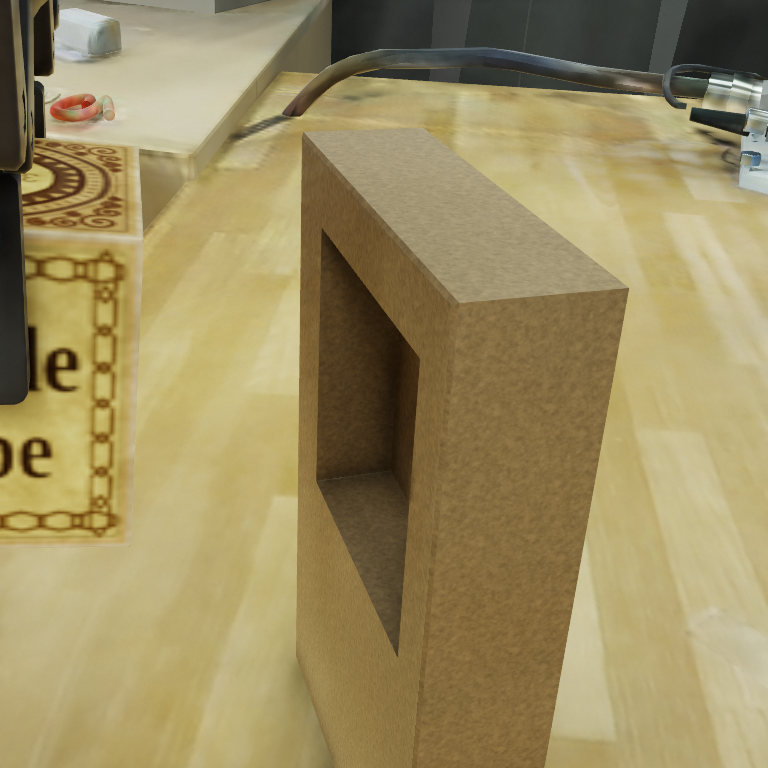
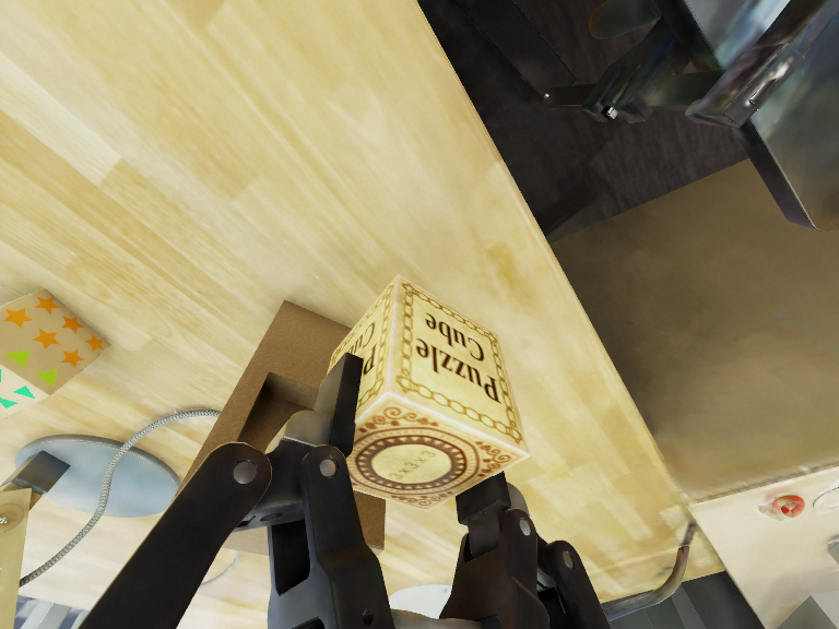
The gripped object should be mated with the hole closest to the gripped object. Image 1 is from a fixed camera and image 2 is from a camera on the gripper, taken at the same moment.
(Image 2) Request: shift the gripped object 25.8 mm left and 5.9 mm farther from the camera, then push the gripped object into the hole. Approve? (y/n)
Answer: No. Tilt the gripped object's back end 7° left and 3° farther from the camera, pivoting on its leading end. Then make that move, and push it straight in.
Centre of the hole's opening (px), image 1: (357, 432)
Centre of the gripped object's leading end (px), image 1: (135, 335)
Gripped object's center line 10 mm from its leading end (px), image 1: (81, 333)
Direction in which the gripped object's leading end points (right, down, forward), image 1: [0.97, 0.03, 0.26]
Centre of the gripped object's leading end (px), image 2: (375, 426)
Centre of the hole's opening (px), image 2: (306, 433)
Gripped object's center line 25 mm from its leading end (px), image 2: (407, 399)
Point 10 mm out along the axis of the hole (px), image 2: (313, 422)
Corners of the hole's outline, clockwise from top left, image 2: (269, 371), (364, 405), (351, 507), (220, 475)
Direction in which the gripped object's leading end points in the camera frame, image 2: [-0.59, 0.62, 0.51]
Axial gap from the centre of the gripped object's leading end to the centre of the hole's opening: 39.6 mm
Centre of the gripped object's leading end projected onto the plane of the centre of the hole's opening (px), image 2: (340, 470)
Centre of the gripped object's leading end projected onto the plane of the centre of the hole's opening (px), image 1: (330, 317)

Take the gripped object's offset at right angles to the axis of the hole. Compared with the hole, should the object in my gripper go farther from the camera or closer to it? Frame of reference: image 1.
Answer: It should go closer to the camera.

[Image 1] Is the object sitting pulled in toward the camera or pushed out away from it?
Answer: Pushed out away from the camera, 11.9 mm.
